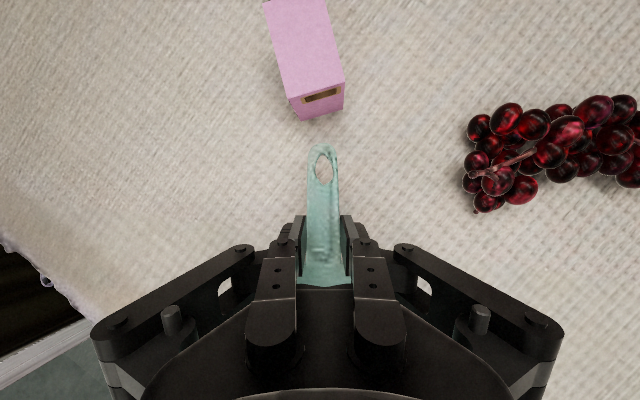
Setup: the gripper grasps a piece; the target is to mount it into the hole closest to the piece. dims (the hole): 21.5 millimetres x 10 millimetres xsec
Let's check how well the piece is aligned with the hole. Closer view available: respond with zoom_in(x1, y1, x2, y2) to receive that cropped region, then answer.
zoom_in(190, 50, 430, 290)
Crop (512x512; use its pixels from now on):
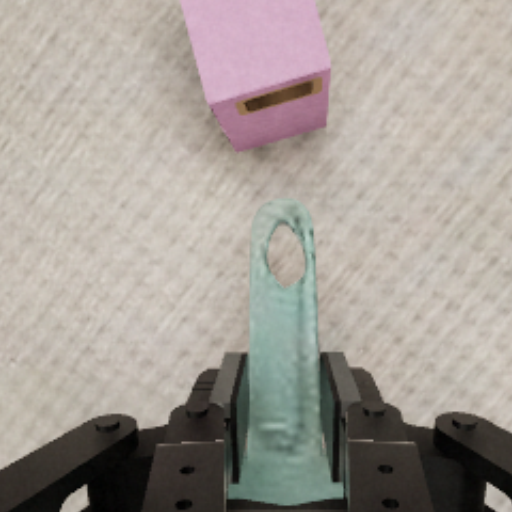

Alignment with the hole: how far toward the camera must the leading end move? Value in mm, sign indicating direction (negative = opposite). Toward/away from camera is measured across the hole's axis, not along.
-3

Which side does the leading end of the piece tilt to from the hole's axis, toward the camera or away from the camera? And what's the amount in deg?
1 degree away

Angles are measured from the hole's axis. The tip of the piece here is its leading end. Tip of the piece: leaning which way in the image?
Right

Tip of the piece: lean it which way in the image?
Left
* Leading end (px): [283, 199]
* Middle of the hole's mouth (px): [279, 97]
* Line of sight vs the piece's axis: 79 degrees
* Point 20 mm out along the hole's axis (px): [296, 161]
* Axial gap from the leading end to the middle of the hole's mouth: 31 mm
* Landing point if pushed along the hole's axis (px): [256, 100]
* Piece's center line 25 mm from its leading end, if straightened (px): [304, 279]
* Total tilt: 14 degrees
